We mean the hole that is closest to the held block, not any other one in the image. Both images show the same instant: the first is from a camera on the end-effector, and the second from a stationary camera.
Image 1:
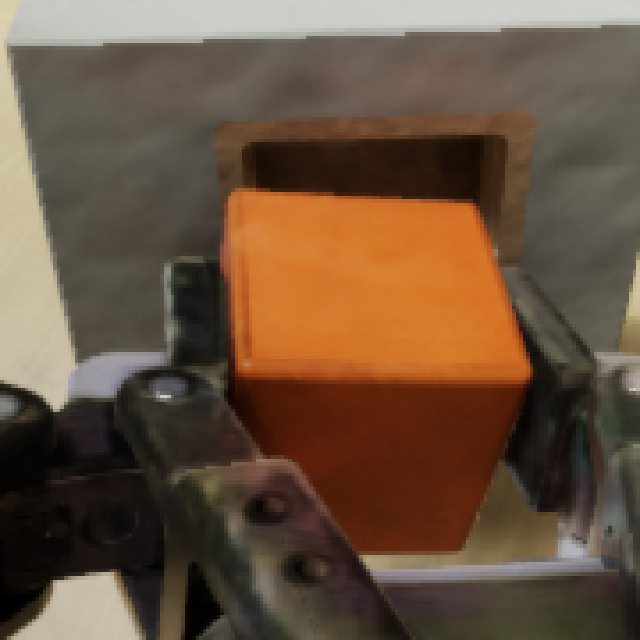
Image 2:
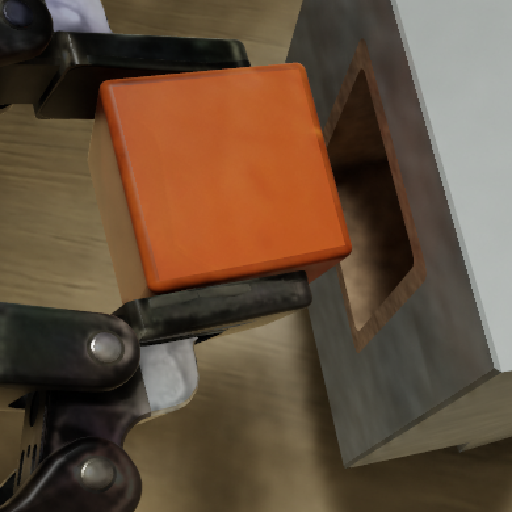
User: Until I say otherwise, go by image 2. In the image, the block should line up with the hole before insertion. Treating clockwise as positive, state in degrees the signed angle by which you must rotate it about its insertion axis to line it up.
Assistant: -10°
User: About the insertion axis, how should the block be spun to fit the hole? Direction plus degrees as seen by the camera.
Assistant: CCW 10°
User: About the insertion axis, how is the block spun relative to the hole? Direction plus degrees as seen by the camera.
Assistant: CW 10°
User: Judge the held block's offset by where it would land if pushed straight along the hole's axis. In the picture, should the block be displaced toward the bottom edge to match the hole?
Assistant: Yes
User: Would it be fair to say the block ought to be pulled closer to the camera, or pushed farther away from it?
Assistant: pulled
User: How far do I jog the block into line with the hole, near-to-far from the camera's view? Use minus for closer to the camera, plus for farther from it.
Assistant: -3 mm
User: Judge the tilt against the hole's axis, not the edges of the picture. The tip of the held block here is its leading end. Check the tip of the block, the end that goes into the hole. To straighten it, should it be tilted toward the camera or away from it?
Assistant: Toward the camera
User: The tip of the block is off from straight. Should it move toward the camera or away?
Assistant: toward
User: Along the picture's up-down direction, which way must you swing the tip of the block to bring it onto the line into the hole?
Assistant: Downward
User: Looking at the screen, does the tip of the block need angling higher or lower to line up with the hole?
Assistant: Lower
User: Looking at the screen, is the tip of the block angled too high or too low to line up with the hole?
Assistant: Too high
